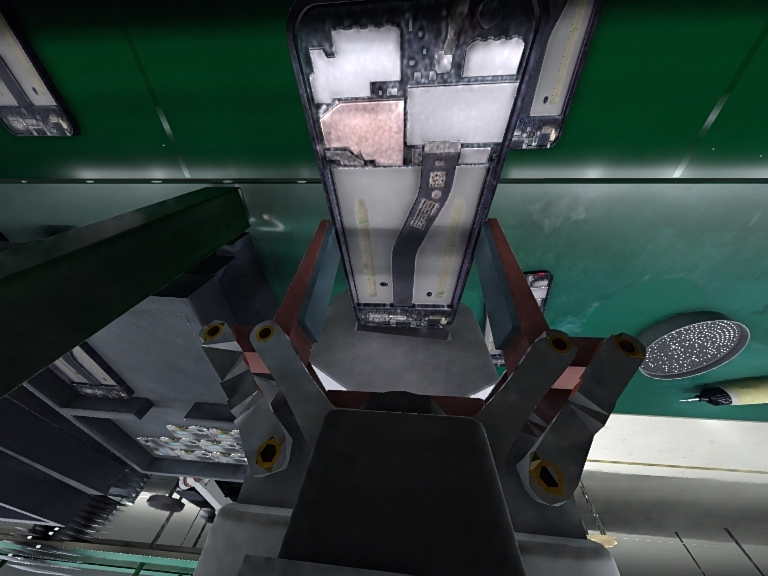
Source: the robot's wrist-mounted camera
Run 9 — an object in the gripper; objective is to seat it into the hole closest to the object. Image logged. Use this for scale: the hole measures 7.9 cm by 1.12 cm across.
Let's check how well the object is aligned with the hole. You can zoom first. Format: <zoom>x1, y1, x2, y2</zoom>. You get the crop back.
<zoom>200, 0, 640, 440</zoom>
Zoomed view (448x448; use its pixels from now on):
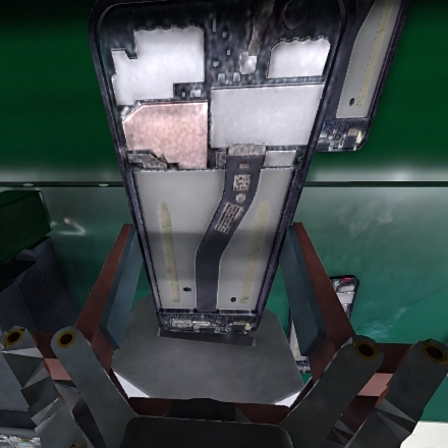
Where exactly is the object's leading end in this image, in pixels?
(207, 329)
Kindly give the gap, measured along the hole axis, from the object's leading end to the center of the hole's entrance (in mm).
8
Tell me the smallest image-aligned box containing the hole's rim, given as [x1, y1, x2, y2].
[157, 327, 256, 347]
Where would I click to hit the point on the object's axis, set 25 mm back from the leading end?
(208, 310)
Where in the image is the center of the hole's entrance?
(206, 336)
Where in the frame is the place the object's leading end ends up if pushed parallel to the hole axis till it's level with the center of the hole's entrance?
(206, 336)
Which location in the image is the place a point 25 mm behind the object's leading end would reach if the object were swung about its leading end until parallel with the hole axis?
(211, 304)
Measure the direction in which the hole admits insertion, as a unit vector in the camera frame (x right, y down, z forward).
[-0.08, 0.82, 0.56]
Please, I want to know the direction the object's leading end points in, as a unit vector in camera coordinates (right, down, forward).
[0.05, 0.65, 0.76]
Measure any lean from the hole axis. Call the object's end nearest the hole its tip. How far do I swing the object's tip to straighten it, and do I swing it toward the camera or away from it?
16°, toward the camera
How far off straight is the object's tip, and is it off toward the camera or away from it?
16°, away from the camera
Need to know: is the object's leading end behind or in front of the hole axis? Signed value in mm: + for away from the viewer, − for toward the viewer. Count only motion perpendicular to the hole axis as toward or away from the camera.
0
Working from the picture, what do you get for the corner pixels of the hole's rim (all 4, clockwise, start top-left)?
(159, 327), (254, 337), (256, 347), (157, 336)
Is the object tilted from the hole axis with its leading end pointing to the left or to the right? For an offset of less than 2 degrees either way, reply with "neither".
right
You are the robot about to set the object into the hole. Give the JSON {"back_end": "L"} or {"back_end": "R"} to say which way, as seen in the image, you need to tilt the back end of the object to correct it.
{"back_end": "R"}
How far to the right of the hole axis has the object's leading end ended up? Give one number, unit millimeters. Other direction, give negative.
0
